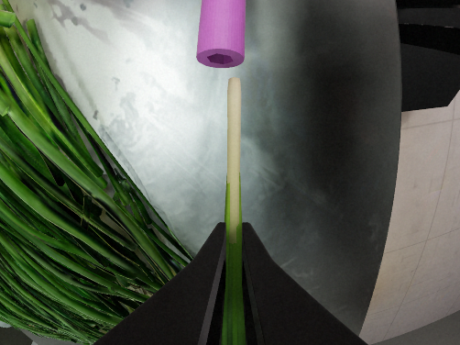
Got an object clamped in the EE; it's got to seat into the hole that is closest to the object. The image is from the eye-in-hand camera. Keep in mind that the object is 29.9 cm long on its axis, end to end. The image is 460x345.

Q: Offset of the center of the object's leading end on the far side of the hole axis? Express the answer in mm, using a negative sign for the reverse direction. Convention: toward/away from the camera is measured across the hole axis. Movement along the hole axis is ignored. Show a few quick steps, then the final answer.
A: Leading end at (234, 77), hole at (220, 59)
Gap along the axis ≈ 5.2 mm
Pushed straight in, it lands at (234, 67)
Its miss has a component of 8.1 px further from the camera
Scale that way ≈ 0.84 px/mm
Offset = 8.1 / 0.84 = 9.6 mm
=> +9.6
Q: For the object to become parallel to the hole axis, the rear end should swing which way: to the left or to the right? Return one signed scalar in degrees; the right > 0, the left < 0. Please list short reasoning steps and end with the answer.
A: Leading end at (234, 77)
50 mm back along its center line: (233, 181)
If it were straight, that would be at (231, 182)
The difference has a component of 1.7 px to the right
At about 2.25 px/mm, that's 1.7 / 2.25 = 0.8 mm
Its rear end leans asin(0.8 / 50) = 1° that way, so its leading end points to the left
=> -1
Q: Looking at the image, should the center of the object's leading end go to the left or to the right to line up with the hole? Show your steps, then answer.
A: Leading end at (234, 77), hole at (220, 59)
Gap along the axis ≈ 5.2 mm
Pushed straight in, it lands at (234, 67)
Its miss has a component of 14.9 px to the right
Scale that way ≈ 2.12 px/mm
Offset = 14.9 / 2.12 = 7.0 mm
=> left
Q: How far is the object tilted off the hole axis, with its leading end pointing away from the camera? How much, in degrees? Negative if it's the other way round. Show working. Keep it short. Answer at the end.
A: If it were straight, the object would be seen about 69° from end-on
It's seen about 61° from end-on
Its rear end leans 69 - 61 = 8° nearer to the camera, so its leading end points further from the camera
=> +8
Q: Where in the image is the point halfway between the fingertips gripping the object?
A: (234, 233)
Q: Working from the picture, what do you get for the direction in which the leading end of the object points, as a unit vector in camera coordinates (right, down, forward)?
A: [0.00, -0.98, 0.22]
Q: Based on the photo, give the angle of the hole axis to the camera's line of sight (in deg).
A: 65
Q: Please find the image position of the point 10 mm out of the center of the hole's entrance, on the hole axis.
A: (219, 79)
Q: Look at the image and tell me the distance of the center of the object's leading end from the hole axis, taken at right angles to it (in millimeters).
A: 12.0
